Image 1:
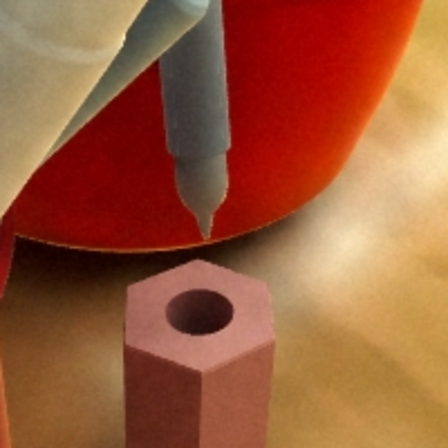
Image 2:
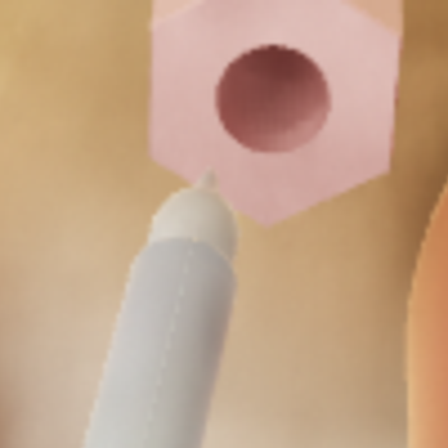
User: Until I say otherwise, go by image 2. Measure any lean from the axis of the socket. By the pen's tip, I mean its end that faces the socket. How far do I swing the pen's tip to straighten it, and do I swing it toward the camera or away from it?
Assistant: 10°, away from the camera
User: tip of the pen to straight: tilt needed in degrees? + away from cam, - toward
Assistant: +10°
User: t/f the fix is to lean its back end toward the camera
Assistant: true
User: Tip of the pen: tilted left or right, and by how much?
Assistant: Right by 6°
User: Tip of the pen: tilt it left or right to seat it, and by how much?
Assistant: Left by 6°
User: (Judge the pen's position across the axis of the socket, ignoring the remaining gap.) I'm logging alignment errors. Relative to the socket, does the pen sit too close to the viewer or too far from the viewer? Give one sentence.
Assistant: It sits too far from the viewer.
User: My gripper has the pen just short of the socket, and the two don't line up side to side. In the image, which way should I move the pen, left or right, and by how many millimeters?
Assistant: Right, 4.5 mm
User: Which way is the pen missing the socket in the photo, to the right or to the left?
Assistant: It's missing it to the left.
